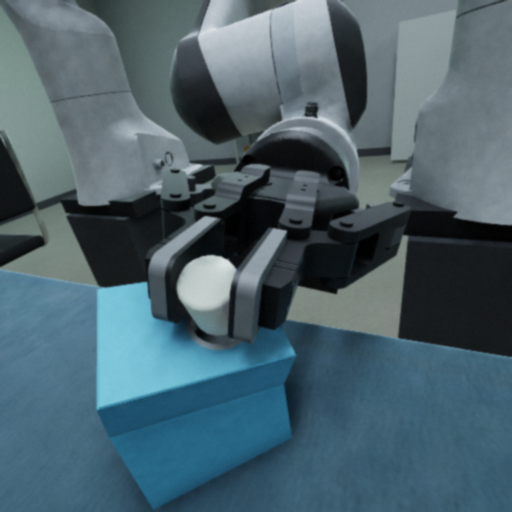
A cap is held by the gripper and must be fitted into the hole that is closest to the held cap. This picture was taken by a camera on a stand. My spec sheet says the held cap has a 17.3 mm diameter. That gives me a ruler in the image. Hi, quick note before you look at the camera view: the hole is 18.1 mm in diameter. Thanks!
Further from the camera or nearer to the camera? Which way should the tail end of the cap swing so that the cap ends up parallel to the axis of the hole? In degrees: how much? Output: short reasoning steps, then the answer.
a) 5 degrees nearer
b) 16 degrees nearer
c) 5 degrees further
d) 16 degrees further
Leading end at [220, 310]
20 mm back along its center line: [207, 283]
If it were straight, that would be at [225, 267]
The difference has a component of 14.0 px nearer to the camera
At about 2.48 px/mm, that's 14.0 / 2.48 = 5.6 mm
Its tail end leans asin(5.6 / 20) = 16° that way, so its leading end points further from the camera
Final answer: d
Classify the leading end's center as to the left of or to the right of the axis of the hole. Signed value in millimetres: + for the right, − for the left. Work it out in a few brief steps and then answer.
Leading end at [220, 310], hole at [218, 320]
Gap along the axis ≈ 5.1 mm
Pushed straight in, it lands at [219, 320]
Its miss has a component of 1.0 px to the right
Scale that way ≈ 2.92 px/mm
Offset = 1.0 / 2.92 = 0.3 mm
Final answer: 0.3
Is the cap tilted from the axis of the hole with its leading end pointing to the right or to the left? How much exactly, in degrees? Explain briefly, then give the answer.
Leading end at [220, 310]
20 mm back along its center line: [207, 283]
If it were straight, that would be at [225, 267]
The difference has a component of 15.4 px to the left
At about 3.53 px/mm, that's 15.4 / 3.53 = 4.4 mm
Its tail end leans asin(4.4 / 20) = 13° that way, so its leading end points to the right
Final answer: right, 13 degrees
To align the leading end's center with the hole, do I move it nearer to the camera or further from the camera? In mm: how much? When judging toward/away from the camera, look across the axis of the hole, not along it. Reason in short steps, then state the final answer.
Leading end at [220, 310], hole at [218, 320]
Gap along the axis ≈ 5.1 mm
Pushed straight in, it lands at [219, 320]
Its miss has a component of 0.8 px further from the camera
Scale that way ≈ 2.38 px/mm
Offset = 0.8 / 2.38 = 0.3 mm
Final answer: nearer, 0.3 mm
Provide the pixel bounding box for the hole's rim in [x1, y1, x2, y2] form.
[191, 300, 244, 344]
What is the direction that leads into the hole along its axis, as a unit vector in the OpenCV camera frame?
[-0.15, 0.75, 0.65]
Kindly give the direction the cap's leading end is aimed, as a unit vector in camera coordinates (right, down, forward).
[0.08, 0.54, 0.84]
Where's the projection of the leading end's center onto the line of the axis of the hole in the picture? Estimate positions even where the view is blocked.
[219, 311]
